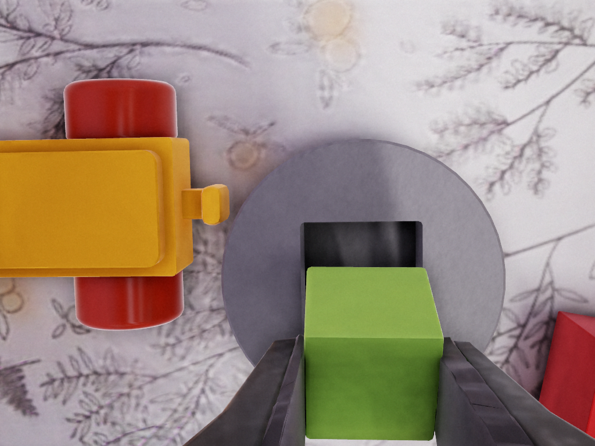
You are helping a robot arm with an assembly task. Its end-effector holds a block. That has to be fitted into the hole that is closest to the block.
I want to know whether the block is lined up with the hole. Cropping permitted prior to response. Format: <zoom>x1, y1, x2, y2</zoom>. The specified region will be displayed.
<zoom>190, 156, 480, 446</zoom>
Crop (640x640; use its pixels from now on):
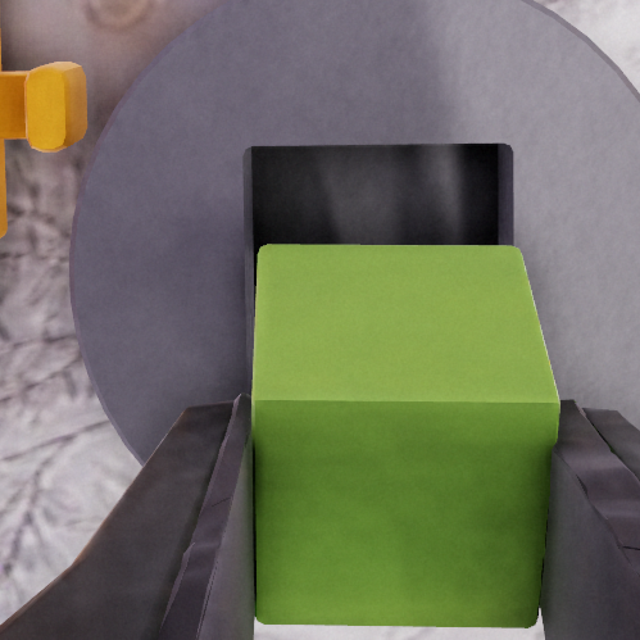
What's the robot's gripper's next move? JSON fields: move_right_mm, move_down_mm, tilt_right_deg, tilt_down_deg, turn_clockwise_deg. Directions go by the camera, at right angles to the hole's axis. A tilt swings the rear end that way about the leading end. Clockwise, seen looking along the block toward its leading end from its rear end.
{"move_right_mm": -0.6, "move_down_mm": -6.1, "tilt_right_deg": -2, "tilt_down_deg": -21, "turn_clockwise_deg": -1}
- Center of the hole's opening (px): (378, 277)
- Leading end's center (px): (385, 349)
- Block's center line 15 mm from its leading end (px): (394, 445)
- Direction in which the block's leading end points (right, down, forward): [0.03, -0.46, 0.89]
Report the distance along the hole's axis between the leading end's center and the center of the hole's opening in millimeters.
Hard to tell when looking along the axis: roughly 4 to 20 mm. A look from the side would settle it.
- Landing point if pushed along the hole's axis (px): (383, 336)
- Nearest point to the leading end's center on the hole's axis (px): (380, 289)
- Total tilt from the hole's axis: 21 deg
